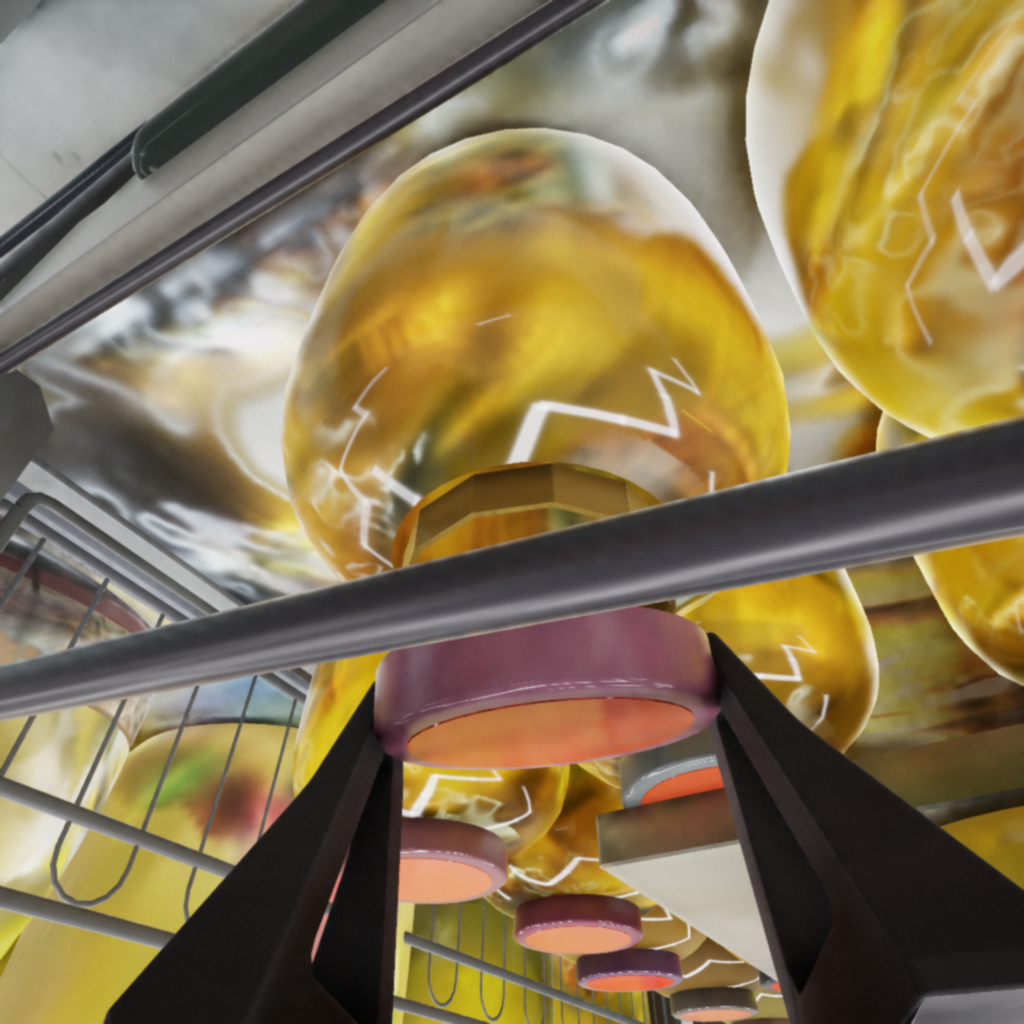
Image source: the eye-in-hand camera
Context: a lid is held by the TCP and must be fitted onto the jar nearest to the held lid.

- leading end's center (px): (543, 668)
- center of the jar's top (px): (539, 600)
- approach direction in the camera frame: [0.00, -0.72, 0.70]
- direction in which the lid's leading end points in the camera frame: [-0.09, -0.86, 0.51]
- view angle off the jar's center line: 53°
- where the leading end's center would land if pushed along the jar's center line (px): (541, 622)
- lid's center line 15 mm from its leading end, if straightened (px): (545, 732)
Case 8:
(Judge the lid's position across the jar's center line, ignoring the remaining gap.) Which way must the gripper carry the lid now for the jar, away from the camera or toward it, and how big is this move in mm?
Toward the camera, 8.8 mm.
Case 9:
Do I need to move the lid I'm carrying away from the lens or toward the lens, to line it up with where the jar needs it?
I need to move it toward the lens.
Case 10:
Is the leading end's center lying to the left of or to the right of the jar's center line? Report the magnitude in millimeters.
right, 0.3 mm
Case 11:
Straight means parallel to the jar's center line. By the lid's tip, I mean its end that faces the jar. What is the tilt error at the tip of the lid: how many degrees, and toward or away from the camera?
14° toward the camera
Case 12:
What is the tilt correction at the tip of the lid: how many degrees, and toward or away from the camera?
14° away from the camera
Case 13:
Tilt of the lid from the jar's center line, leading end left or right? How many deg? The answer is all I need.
left, 4°
